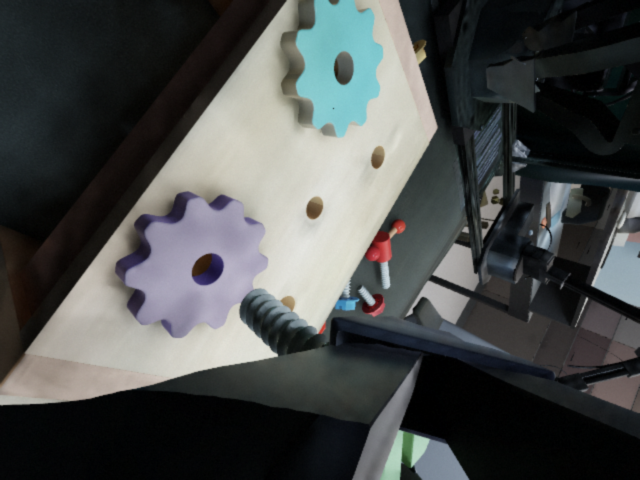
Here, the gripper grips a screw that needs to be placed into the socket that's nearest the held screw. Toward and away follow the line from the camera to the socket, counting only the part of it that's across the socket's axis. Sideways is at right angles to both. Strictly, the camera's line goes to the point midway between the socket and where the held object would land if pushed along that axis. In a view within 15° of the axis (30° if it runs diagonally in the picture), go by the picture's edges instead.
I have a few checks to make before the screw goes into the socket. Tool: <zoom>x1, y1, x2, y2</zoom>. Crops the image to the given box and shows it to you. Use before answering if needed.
<zoom>150, 180, 360, 390</zoom>
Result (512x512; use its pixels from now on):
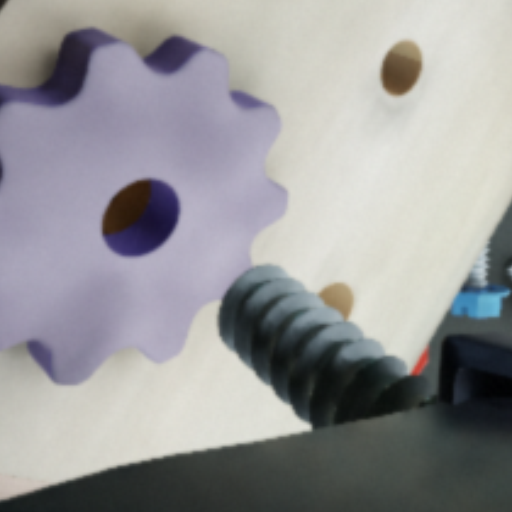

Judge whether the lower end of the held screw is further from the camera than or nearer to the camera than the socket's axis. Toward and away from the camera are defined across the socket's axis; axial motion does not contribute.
further

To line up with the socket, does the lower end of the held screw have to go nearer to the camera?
yes

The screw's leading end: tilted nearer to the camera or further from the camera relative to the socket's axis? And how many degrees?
4° further

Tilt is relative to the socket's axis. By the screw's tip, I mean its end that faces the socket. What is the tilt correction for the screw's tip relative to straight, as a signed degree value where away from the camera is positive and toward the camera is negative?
-4°
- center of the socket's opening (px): x=142, y=218
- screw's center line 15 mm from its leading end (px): x=318, y=354
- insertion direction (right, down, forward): [-0.71, -0.31, 0.64]
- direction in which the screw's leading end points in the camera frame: [-0.65, -0.30, 0.70]
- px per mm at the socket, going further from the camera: 5.7
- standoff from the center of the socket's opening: 24 mm
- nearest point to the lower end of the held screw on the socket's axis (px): x=237, y=289
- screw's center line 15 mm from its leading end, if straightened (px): x=327, y=353
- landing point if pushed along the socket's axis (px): x=157, y=228
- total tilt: 5°
